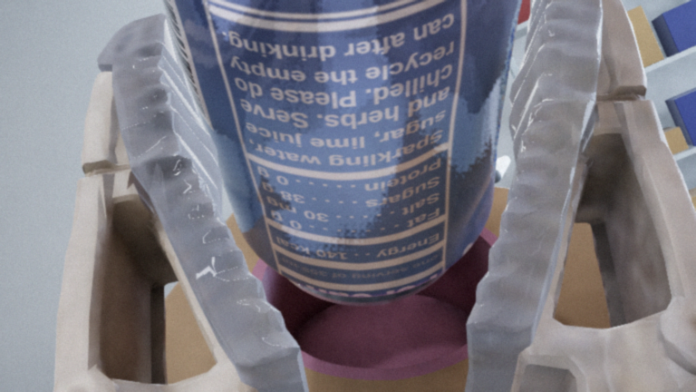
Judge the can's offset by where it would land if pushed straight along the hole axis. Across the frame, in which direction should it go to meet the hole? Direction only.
right

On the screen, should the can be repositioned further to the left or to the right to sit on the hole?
It should be repositioned further to the right.

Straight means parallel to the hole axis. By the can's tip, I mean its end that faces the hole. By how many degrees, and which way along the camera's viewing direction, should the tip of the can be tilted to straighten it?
19° toward the camera

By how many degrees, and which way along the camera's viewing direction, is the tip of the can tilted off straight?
19° away from the camera

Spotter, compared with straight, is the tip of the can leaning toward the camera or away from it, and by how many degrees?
Away from the camera, 19°
